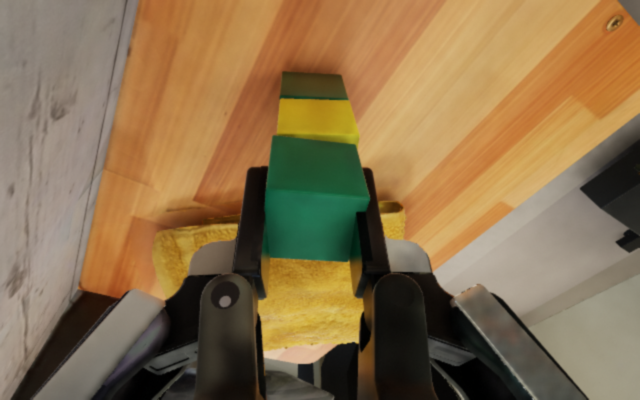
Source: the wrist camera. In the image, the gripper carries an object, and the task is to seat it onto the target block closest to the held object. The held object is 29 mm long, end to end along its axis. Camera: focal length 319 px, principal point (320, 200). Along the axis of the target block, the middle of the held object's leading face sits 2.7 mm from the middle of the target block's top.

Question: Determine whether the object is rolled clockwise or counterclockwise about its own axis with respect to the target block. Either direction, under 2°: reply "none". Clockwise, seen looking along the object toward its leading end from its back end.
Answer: Clockwise
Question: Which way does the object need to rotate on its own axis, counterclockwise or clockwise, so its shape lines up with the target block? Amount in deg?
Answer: Counterclockwise, 6.1°
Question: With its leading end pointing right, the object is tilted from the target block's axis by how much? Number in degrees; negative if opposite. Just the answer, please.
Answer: +0.1
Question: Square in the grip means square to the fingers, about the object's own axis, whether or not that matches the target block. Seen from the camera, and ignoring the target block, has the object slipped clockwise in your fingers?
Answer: Yes
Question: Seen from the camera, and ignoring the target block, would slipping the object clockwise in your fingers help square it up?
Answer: No
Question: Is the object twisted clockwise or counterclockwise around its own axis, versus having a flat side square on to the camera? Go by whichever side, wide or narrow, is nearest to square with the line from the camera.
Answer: Clockwise
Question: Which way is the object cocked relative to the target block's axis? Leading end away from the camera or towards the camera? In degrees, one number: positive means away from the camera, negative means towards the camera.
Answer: +0.1
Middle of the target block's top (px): (316, 168)
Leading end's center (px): (309, 173)
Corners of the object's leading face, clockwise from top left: (272, 133), (356, 143), (339, 205), (267, 199)
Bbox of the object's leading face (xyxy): [267, 133, 356, 205]
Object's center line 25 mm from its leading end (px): (311, 220)
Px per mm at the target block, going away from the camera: 2.2
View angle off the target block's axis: 35.7°
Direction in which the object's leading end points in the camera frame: [-0.05, -0.66, 0.75]
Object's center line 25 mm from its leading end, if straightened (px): (311, 220)
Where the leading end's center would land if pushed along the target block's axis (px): (309, 168)
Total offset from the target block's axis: 2.9 mm
